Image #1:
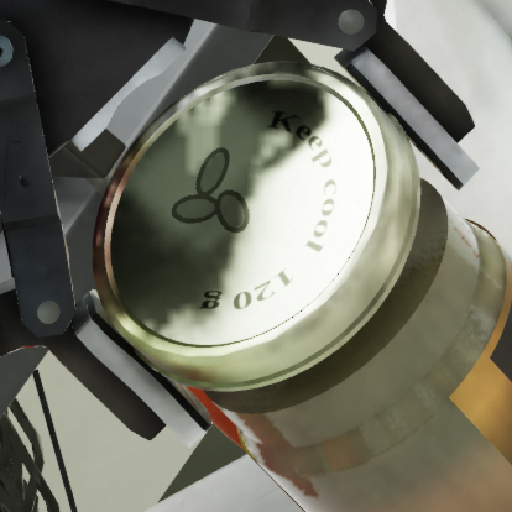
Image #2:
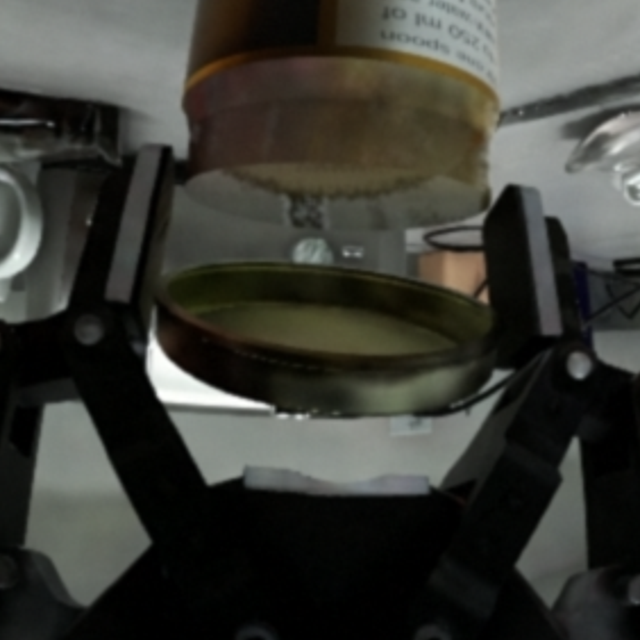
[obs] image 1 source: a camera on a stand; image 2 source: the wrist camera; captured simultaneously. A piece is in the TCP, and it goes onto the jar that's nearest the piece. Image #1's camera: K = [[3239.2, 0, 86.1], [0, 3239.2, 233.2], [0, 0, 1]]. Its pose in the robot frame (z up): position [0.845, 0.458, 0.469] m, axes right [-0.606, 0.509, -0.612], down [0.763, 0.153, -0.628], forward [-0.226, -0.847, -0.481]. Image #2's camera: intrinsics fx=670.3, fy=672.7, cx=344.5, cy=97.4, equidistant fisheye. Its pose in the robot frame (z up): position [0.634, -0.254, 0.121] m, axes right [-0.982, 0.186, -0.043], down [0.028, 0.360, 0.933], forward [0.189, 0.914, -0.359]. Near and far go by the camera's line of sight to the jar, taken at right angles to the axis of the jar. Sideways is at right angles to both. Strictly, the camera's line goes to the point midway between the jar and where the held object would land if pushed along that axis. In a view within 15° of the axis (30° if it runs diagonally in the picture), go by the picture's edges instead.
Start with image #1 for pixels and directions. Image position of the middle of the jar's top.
(319, 290)
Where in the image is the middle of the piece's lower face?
(262, 232)
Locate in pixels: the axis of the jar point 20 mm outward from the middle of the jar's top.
(265, 232)
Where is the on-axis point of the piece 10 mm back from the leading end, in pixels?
(240, 211)
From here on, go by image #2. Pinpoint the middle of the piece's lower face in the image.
(330, 299)
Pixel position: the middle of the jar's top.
(337, 204)
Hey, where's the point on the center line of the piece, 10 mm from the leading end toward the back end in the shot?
(325, 342)
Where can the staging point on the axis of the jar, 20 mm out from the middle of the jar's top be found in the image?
(332, 295)
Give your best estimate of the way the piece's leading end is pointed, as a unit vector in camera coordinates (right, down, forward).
[0.11, -0.99, 0.04]
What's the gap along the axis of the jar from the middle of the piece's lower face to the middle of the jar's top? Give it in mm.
20.8 mm
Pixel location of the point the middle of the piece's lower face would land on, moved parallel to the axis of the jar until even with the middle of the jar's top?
(334, 204)
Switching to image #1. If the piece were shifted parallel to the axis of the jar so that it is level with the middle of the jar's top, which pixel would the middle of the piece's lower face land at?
(318, 292)
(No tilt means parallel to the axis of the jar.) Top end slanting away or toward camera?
toward
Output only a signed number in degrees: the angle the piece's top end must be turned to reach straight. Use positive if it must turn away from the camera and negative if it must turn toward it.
19
